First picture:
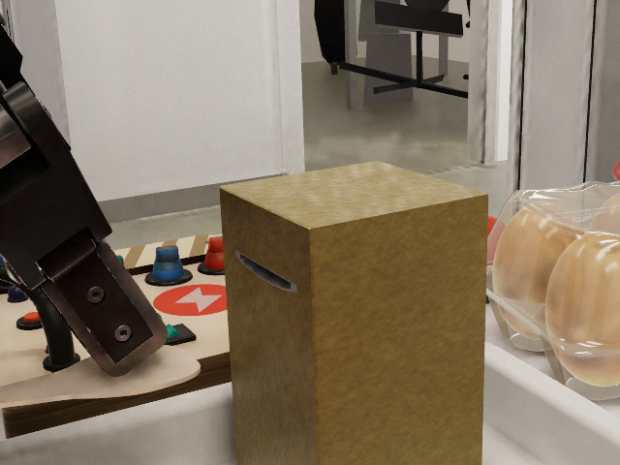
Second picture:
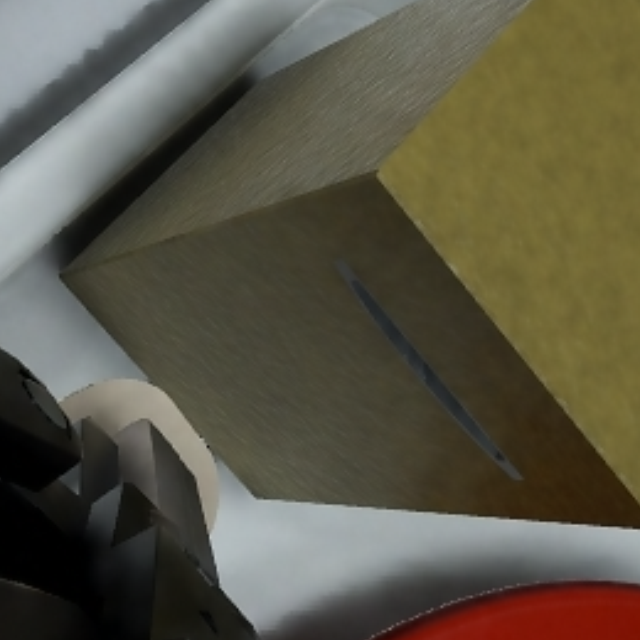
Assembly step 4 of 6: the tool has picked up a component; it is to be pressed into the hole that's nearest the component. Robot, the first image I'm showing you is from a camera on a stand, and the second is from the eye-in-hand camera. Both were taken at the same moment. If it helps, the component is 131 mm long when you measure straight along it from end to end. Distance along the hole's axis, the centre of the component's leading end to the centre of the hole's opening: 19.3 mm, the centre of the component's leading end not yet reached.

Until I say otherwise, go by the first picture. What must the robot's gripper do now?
Tilt the component's back end 4° down in the image and 3° towards the camera, pivoting on its leading end. Move the component 20.1 mm up in the image and 20.8 mm towards the camera. Then guide it straight in.
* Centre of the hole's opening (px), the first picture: (264, 273)
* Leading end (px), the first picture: (194, 359)
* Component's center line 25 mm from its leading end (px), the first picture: (112, 374)
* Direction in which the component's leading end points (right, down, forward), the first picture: [0.90, -0.11, 0.42]
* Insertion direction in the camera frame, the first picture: [0.87, -0.17, 0.47]
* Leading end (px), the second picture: (186, 423)
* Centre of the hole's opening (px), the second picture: (425, 373)
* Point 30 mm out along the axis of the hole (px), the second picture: (285, 551)
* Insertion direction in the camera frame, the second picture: [0.61, -0.64, 0.47]
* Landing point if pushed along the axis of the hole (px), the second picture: (271, 327)
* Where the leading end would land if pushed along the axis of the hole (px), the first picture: (252, 345)
